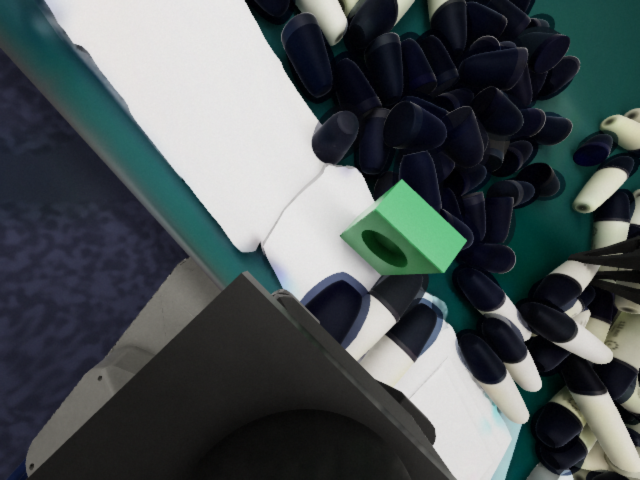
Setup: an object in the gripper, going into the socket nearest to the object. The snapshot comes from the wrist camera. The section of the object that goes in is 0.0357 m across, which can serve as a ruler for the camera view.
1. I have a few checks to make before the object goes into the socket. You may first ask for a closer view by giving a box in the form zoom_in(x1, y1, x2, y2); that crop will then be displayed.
zoom_in(270, 180, 460, 370)
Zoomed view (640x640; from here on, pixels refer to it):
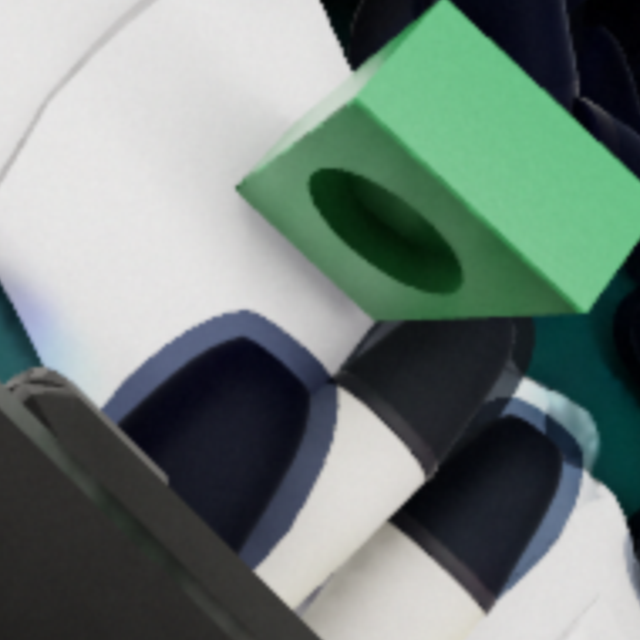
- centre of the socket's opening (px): (381, 232)
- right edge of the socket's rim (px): (457, 291)
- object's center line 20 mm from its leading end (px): (228, 423)
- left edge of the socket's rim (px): (309, 177)
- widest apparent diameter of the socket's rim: 187 px
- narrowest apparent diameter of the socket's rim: 71 px
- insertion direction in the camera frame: [0.66, -0.71, 0.24]
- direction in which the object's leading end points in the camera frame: [0.67, -0.70, 0.26]
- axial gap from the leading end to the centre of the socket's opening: 34.8 mm

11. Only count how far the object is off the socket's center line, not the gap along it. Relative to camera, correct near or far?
Far

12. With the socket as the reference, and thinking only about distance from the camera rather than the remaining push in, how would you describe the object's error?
Closer to the camera than the target
